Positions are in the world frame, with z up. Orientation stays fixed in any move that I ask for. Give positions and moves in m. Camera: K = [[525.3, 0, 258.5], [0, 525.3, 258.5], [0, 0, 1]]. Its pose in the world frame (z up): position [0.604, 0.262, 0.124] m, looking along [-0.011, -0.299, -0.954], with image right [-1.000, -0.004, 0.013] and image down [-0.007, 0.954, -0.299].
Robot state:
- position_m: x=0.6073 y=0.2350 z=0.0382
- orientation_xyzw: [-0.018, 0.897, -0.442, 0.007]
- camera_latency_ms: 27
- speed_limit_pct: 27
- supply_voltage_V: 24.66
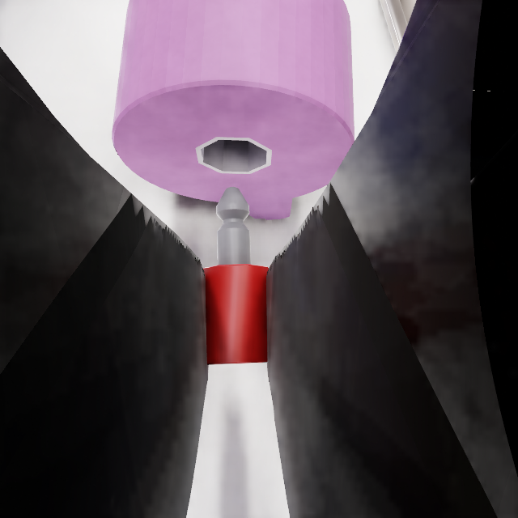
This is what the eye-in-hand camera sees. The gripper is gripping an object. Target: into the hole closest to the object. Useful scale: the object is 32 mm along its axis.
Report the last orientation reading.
[-0.018, 0.897, -0.442, 0.007]
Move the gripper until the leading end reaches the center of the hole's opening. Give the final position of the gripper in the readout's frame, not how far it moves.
x=0.6072 y=0.2265 z=0.0344
